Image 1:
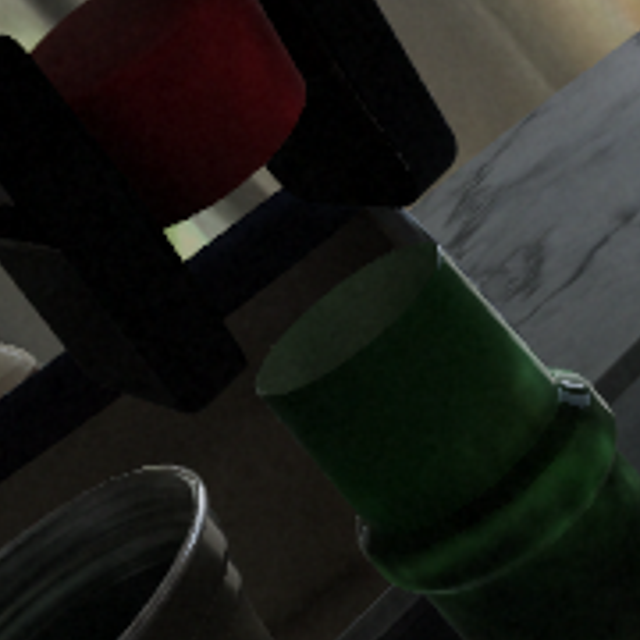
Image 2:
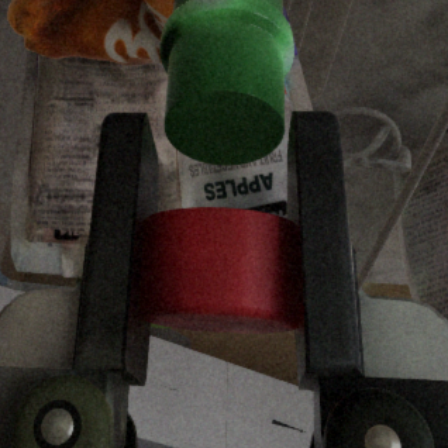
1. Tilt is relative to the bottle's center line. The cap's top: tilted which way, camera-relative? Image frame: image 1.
Toward the camera.

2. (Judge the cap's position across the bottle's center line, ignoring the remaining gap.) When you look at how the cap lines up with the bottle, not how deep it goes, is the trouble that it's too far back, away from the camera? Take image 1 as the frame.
Yes

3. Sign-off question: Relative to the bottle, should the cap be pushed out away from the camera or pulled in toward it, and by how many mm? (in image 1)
In toward the camera, 2.1 mm

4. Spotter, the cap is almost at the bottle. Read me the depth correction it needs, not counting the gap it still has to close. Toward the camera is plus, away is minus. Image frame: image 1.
+2.1 mm

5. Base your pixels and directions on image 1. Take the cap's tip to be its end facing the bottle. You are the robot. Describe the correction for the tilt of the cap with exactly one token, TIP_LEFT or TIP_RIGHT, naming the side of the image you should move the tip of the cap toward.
TIP_RIGHT

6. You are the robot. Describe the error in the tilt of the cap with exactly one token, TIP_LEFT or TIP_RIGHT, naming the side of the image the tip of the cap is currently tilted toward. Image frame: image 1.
TIP_LEFT

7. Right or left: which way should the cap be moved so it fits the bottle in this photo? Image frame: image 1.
right
